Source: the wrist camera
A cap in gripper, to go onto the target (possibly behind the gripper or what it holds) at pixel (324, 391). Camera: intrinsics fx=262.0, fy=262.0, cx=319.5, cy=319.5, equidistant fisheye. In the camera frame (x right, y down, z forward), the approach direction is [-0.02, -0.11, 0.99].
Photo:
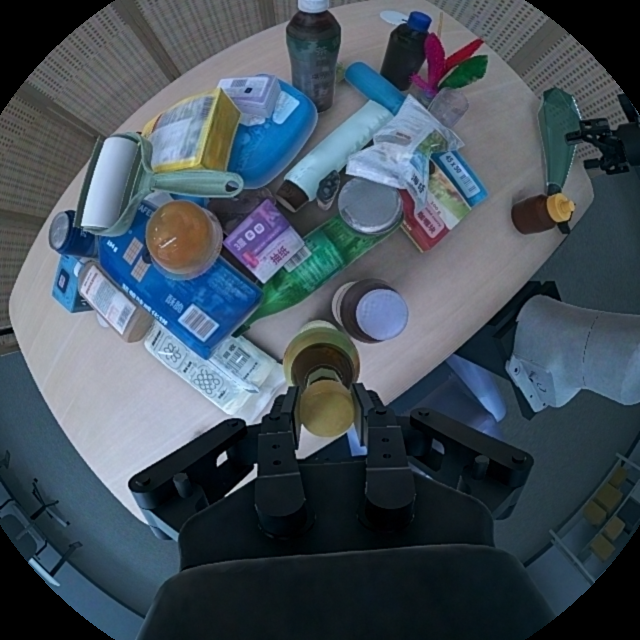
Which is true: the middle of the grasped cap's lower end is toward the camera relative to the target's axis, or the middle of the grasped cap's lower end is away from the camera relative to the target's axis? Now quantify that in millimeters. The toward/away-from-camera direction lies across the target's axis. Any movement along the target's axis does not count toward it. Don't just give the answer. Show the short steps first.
Leading end at [326, 402], target at [324, 391]
Gap along the axis ≈ 23.5 mm
Pushed straight on, it lands at [324, 388]
Its miss has a component of 2.6 px toward the camera
Scale that way ≈ 1.35 px/mm
Offset = 2.6 / 1.35 = 1.9 mm
Answer: Toward, 1.9 mm

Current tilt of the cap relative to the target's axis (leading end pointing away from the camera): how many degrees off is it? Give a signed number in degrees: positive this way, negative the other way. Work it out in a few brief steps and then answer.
Leading end at [326, 402]
10 mm back along its center line: [326, 410]
If it were straight, that would be at [326, 410]
The difference has a component of 0.7 px away from the camera
At about 1.57 px/mm, that's 0.7 / 1.57 = 0.4 mm
Its rear end leans asin(0.4 / 10) = 2° that way, so its leading end points toward the camera
Answer: -2
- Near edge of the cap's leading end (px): [323, 379]
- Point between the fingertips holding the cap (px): [326, 403]
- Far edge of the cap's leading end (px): [328, 424]
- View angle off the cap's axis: 28 degrees
